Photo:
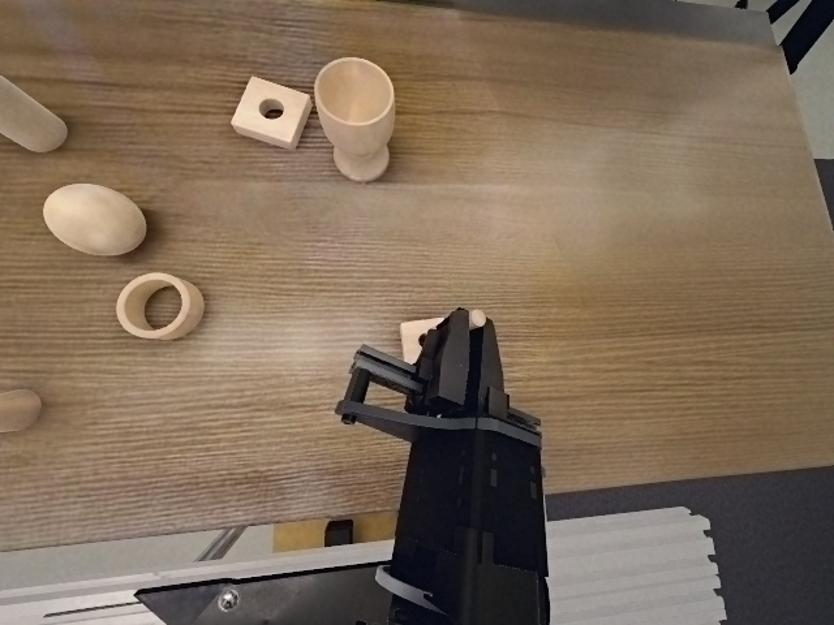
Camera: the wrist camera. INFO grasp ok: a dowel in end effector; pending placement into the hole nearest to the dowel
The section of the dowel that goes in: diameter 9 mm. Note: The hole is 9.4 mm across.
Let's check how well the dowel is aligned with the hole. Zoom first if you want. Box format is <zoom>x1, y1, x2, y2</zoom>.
<zoom>370, 240, 510, 380</zoom>
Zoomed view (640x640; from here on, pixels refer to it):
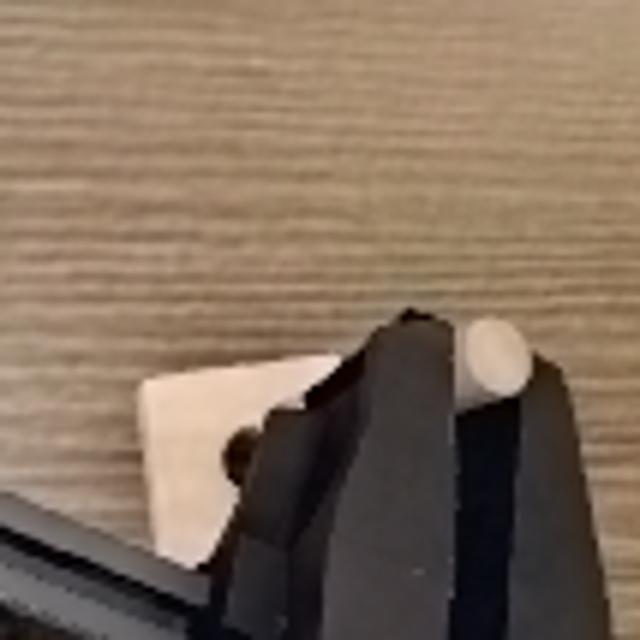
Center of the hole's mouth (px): (256, 459)
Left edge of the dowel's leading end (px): (257, 430)
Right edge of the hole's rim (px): (290, 459)
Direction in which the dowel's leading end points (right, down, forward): [-0.42, 0.25, 0.87]
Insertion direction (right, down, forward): [-0.11, 0.16, 0.98]
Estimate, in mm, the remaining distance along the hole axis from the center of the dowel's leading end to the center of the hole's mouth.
Unclear from nearly end-on: roughly 0 to 17 mm. A side view would help.
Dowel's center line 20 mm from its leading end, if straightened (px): (311, 420)
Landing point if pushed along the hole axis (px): (280, 435)
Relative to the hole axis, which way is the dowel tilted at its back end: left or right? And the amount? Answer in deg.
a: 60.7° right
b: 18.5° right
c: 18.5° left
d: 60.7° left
b
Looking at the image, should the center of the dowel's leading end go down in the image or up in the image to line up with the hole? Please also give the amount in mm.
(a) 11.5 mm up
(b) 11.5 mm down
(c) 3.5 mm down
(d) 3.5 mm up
c
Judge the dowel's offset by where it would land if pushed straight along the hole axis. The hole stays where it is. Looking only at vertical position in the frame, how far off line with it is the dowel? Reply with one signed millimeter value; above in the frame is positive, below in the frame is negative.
+3.5 mm
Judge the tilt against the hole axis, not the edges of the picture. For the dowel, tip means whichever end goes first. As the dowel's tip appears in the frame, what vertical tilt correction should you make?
Tip tilted up
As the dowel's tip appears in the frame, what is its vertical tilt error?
Tip tilted down
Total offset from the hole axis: 5.0 mm
